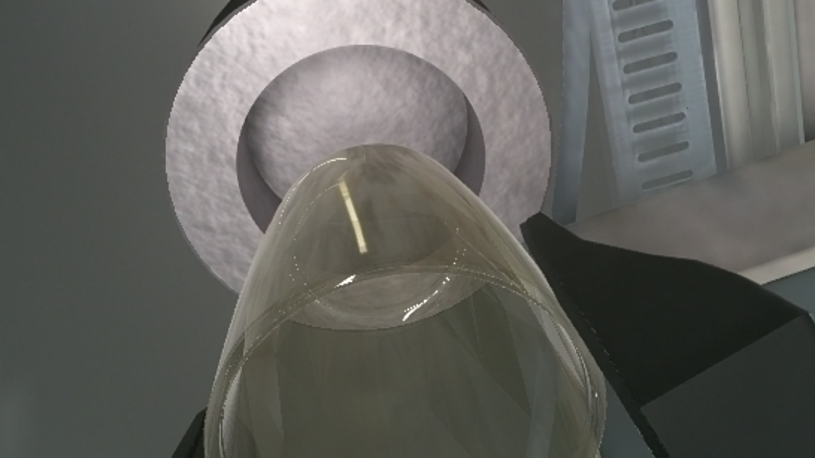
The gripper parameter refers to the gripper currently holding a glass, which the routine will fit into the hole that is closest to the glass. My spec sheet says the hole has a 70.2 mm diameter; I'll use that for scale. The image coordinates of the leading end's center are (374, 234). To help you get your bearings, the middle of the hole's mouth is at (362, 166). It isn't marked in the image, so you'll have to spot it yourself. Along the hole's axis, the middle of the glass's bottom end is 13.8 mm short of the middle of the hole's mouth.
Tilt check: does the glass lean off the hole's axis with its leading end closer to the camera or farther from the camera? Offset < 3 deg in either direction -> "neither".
neither

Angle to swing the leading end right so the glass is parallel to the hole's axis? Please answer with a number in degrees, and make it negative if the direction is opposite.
1

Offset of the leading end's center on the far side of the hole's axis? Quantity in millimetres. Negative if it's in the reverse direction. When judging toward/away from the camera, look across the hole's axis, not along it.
15

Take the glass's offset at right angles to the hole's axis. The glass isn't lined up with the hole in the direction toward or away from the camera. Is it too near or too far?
Too far
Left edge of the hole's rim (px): (237, 180)
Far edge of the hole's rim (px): (375, 274)
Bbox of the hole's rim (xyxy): [237, 45, 485, 274]
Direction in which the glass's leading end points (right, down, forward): [-0.12, -0.36, 0.92]
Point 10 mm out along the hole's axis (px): (364, 180)
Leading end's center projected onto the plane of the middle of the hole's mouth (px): (372, 212)
